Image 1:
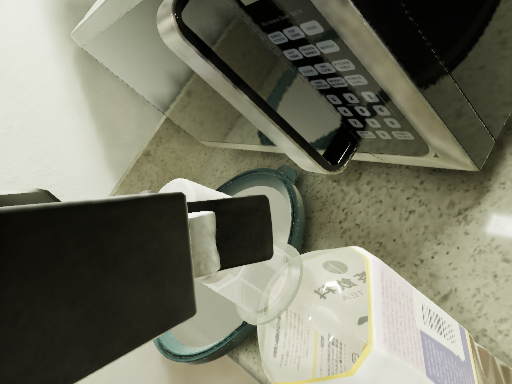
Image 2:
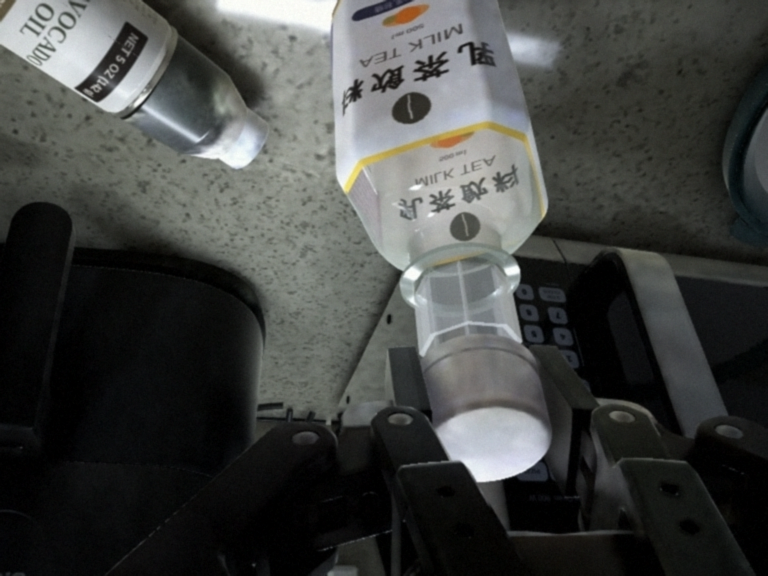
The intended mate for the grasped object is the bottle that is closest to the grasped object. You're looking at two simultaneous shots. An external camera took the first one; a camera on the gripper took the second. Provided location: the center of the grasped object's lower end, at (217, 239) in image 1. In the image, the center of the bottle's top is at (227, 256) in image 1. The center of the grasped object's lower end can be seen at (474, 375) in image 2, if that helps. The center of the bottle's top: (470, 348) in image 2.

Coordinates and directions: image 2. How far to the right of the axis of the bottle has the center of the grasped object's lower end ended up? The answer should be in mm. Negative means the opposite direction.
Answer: 0
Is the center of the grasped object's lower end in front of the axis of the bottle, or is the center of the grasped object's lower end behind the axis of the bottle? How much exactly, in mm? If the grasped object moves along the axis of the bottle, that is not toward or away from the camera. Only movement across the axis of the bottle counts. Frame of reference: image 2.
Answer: Behind, 3 mm
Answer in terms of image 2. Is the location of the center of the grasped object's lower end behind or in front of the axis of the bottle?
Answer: Behind
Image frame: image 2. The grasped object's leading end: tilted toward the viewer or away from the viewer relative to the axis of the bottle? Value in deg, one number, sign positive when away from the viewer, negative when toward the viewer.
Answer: 13
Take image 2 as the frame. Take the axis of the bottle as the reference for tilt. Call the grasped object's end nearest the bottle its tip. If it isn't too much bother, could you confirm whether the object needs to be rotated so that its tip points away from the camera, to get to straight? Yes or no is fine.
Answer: No
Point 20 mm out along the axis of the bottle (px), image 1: (184, 228)
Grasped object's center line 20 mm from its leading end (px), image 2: (485, 440)
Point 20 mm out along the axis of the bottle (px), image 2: (481, 420)
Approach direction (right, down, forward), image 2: [-0.06, -0.82, 0.57]
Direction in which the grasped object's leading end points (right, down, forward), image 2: [-0.03, -0.67, 0.74]
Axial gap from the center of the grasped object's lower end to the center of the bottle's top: 6 mm
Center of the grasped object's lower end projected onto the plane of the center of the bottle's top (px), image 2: (471, 354)
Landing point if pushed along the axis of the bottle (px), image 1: (230, 247)
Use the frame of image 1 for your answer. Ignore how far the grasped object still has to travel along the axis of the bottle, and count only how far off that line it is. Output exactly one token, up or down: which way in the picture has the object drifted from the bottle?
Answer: up
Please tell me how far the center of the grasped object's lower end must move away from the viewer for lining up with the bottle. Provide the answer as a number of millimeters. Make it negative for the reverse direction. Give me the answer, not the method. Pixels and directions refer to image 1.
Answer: -2
